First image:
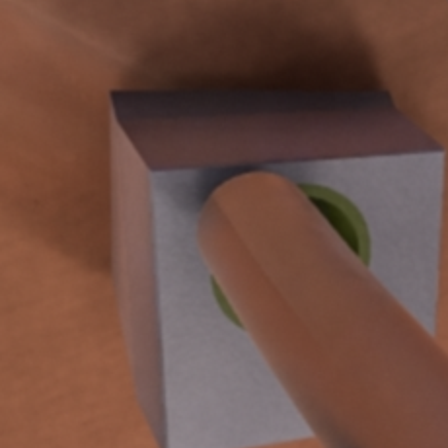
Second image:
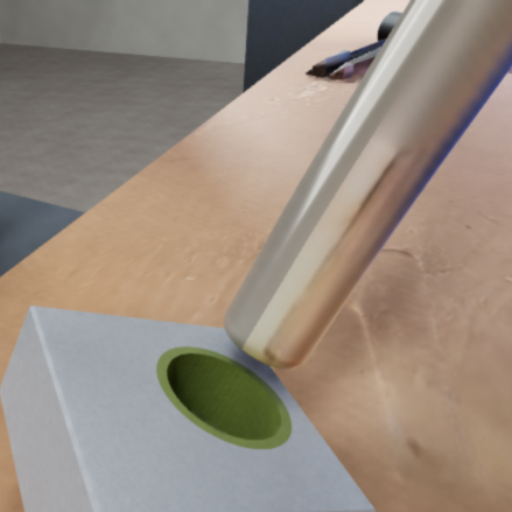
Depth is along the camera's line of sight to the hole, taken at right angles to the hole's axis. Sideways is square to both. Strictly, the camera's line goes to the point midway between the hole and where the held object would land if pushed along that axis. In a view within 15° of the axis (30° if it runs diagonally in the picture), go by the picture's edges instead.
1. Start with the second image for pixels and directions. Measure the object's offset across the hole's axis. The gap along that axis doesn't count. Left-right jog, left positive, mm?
0.8 mm
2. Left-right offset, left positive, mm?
-0.8 mm
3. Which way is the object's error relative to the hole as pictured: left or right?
Right
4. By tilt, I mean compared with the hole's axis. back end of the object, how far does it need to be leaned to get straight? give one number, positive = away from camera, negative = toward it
-3°
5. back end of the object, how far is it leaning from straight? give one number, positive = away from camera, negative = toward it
+3°
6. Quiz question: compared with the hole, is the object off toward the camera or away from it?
Away from it
